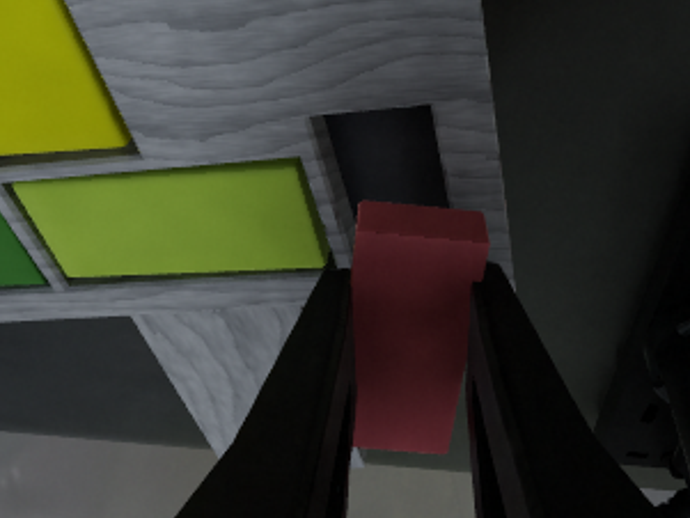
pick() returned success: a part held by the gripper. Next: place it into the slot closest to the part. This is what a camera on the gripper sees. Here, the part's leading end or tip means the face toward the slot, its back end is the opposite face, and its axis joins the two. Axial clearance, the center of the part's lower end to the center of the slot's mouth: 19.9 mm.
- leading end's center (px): x=405, y=313
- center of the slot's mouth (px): x=391, y=207
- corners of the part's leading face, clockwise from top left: x=359, y=197, x=484, y=209, x=445, y=414, x=336, y=405
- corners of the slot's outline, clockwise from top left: x=305, y=117, x=432, y=105, x=465, y=282, x=359, y=288
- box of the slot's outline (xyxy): [305, 105, 465, 288]
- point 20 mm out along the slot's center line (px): x=382, y=302
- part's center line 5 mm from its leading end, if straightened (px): x=403, y=343
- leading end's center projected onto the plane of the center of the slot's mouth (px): x=411, y=218
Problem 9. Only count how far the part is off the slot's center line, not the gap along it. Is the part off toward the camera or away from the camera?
away from the camera
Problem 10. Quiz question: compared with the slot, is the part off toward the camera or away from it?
Away from it
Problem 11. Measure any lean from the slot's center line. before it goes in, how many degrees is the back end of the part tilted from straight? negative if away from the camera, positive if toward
+11°
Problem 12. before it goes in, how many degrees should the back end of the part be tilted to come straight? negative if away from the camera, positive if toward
-11°
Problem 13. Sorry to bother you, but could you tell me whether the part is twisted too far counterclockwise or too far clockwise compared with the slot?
Clockwise
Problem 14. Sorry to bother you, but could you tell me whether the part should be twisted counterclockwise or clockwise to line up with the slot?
Counterclockwise
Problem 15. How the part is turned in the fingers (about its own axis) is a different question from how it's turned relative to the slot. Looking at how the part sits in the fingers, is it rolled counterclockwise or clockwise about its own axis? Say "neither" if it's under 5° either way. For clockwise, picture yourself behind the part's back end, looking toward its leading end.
clockwise
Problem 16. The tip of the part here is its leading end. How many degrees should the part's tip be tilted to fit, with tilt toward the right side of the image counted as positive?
3°
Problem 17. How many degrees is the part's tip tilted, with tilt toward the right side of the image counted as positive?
-3°
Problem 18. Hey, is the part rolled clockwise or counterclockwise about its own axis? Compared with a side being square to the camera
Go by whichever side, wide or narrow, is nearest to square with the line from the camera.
clockwise
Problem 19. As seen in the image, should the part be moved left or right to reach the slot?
Left
